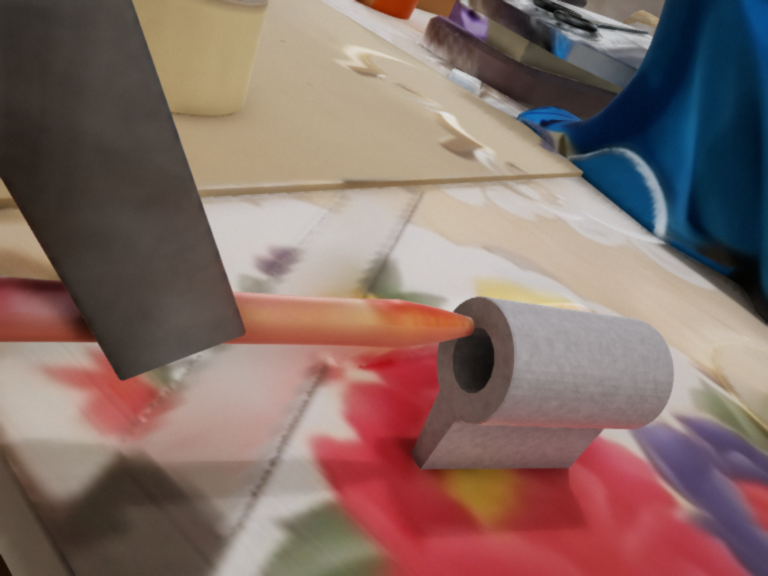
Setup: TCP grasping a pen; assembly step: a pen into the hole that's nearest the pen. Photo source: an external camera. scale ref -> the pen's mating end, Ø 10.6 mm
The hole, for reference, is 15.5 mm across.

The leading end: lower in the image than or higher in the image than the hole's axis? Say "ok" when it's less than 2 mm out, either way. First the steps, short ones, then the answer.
Leading end at (468, 326), hole at (472, 359)
Gap along the axis ≈ 1.3 mm
Pushed straight in, it lands at (472, 327)
Its miss has a component of 32.2 px toward the top of the picture
Scale that way ≈ 4.3 px/mm
Offset = 32.2 / 4.3 = 7.5 mm
=> higher

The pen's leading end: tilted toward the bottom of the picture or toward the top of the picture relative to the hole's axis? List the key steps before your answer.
Leading end at (468, 326)
50 mm back along its center line: (267, 319)
If it were straight, that would be at (266, 302)
The difference has a component of 16.8 px toward the bottom of the picture
At about 5.09 px/mm, that's 16.8 / 5.09 = 3.3 mm
Its back end leans asin(3.3 / 50) = 4° that way, so its leading end points toward the top of the picture
=> up

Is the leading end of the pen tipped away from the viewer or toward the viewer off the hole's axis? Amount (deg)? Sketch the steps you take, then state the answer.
Leading end at (468, 326)
50 mm back along its center line: (267, 319)
If it were straight, that would be at (266, 302)
The difference has a component of 2.7 px toward the viewer
At about 1.81 px/mm, that's 2.7 / 1.81 = 1.5 mm
Its back end leans asin(1.5 / 50) = 2° that way, so its leading end points away from the viewer
=> 2 degrees away

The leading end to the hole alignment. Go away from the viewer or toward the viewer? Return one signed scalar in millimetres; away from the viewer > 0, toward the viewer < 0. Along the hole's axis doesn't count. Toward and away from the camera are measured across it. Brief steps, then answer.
Leading end at (468, 326), hole at (472, 359)
Gap along the axis ≈ 1.3 mm
Pushed straight in, it lands at (472, 327)
Its miss has a component of 2.9 px away from the viewer
Scale that way ≈ 2.63 px/mm
Offset = 2.9 / 2.63 = 1.1 mm
=> -1.1

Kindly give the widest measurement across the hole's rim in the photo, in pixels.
67

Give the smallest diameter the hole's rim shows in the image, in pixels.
41

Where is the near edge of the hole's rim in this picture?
(494, 362)

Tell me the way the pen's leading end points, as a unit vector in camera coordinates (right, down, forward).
[0.85, 0.06, 0.53]

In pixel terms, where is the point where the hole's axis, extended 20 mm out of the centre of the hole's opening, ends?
(399, 352)
